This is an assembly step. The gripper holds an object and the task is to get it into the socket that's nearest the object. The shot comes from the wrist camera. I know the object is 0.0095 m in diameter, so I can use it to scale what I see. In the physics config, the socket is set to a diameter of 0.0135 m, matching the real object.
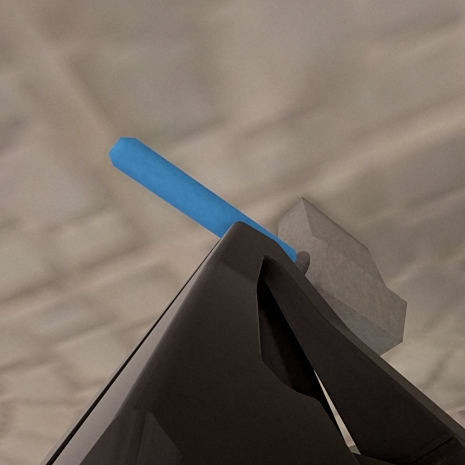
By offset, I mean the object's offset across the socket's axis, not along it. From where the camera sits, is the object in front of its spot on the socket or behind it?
in front
